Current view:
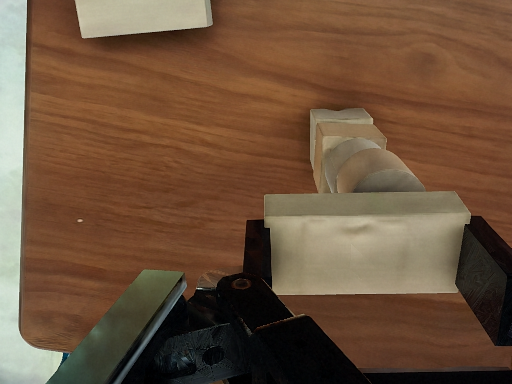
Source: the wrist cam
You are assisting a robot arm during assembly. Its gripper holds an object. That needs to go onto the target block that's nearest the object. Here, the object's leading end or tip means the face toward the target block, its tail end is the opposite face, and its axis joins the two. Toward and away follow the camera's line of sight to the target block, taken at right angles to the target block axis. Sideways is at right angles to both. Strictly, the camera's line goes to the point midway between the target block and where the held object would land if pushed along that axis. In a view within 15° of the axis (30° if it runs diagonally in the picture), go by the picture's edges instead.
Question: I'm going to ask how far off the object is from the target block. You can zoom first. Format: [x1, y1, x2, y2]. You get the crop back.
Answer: [202, 40, 512, 350]
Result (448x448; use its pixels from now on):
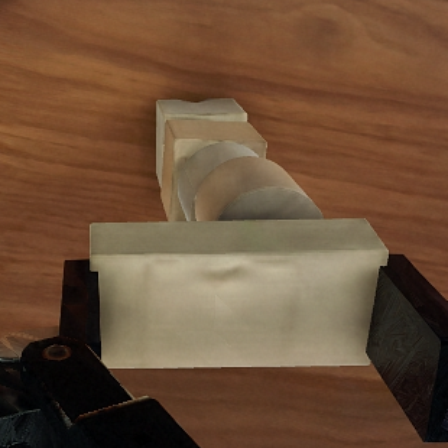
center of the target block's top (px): (269, 244)
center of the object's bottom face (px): (223, 276)
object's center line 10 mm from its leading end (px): (230, 299)
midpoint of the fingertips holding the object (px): (226, 289)
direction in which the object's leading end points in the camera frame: [0.02, -0.44, 0.90]
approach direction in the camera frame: [0.01, -0.33, 0.95]
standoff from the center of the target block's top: 14.1 mm
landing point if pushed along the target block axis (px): (214, 253)
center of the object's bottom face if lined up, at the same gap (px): (283, 266)
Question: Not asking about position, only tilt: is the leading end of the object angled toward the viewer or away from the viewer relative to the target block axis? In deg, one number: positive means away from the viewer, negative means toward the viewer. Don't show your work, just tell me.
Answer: -6
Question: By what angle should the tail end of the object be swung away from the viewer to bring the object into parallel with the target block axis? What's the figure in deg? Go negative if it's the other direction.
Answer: -6
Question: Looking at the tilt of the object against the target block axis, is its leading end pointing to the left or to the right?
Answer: right
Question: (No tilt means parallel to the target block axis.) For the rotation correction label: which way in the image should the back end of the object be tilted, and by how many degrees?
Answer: Right, 4°
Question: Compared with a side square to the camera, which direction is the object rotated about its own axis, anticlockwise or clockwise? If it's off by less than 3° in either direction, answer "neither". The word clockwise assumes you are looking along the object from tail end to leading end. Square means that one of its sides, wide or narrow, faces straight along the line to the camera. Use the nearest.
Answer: clockwise
